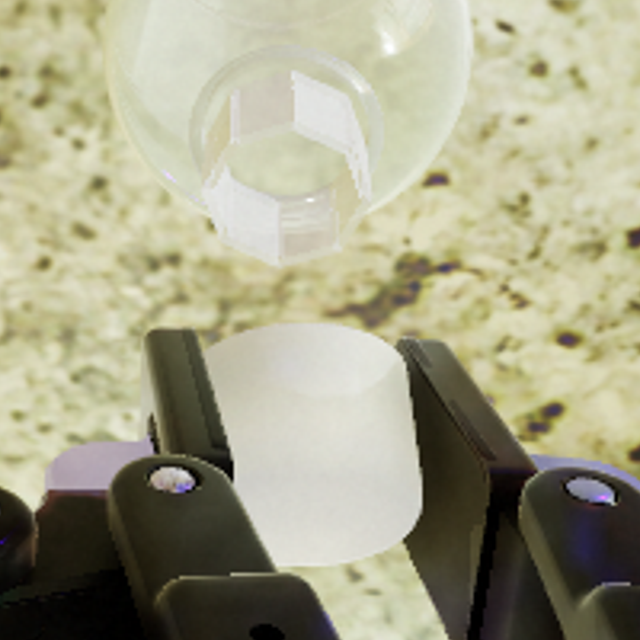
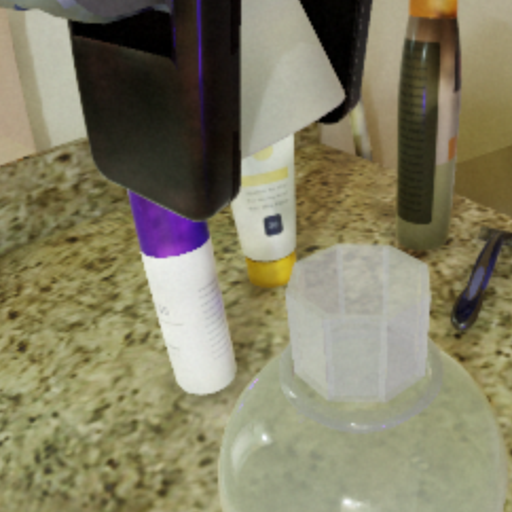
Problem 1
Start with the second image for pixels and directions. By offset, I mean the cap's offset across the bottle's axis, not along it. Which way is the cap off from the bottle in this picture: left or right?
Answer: left
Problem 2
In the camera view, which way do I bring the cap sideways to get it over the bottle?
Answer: To the right
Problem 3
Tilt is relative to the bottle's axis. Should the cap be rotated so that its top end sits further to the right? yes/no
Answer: yes
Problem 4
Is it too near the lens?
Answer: No
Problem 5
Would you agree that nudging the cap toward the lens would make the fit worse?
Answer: No
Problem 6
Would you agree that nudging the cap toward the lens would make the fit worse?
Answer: No
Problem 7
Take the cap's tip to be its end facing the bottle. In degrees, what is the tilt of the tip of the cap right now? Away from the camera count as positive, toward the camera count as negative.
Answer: -7°
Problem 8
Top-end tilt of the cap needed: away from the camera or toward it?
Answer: The top end needs tilting 7° toward the camera.
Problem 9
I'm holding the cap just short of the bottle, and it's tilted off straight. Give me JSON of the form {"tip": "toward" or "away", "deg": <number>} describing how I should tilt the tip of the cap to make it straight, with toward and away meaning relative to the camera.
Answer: {"tip": "away", "deg": 7}
